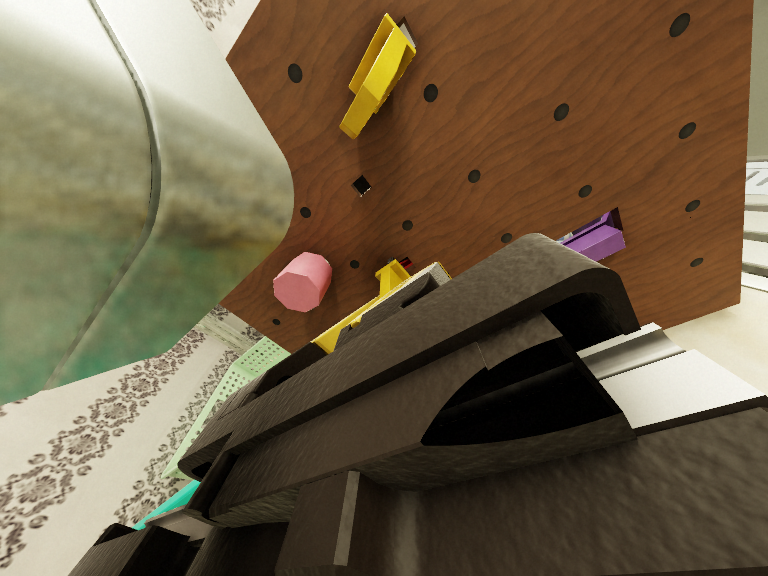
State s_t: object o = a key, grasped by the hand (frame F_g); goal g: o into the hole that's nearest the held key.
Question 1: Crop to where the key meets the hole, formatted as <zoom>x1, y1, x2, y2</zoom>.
<zoom>350, 220, 450, 320</zoom>
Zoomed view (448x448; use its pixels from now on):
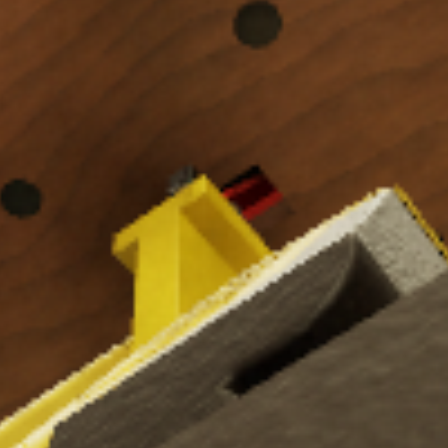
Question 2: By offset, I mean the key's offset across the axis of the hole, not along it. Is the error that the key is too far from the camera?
No
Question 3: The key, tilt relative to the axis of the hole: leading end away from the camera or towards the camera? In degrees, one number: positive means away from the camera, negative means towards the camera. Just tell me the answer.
-3
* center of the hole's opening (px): [222, 222]
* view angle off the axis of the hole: 29°
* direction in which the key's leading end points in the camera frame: [0.02, -0.59, 0.81]
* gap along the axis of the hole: 1.1 mm
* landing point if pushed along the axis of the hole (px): [214, 207]
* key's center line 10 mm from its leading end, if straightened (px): [215, 247]
